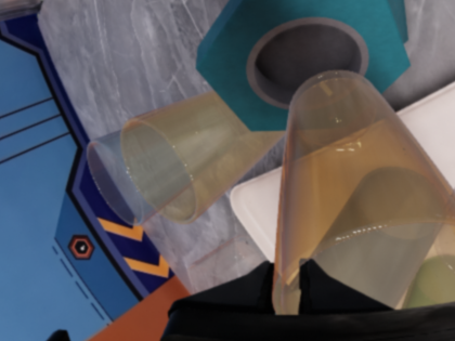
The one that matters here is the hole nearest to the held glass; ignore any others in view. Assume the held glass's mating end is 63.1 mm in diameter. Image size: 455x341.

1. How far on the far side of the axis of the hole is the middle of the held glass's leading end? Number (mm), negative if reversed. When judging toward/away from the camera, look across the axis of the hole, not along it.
32
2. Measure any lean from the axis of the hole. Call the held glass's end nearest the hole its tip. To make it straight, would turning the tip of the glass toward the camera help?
Yes
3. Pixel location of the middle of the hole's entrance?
(308,68)
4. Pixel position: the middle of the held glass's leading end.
(335,110)
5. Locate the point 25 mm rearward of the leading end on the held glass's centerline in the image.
(341,131)
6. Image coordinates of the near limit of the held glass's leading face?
(325,70)
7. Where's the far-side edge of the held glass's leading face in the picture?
(343,146)
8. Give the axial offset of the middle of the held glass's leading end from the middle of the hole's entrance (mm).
11
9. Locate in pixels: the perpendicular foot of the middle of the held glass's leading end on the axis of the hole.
(311,80)
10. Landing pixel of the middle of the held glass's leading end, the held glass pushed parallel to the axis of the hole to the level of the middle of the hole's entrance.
(331,98)
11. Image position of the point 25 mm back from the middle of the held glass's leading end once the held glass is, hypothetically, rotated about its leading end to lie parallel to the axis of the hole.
(343,140)
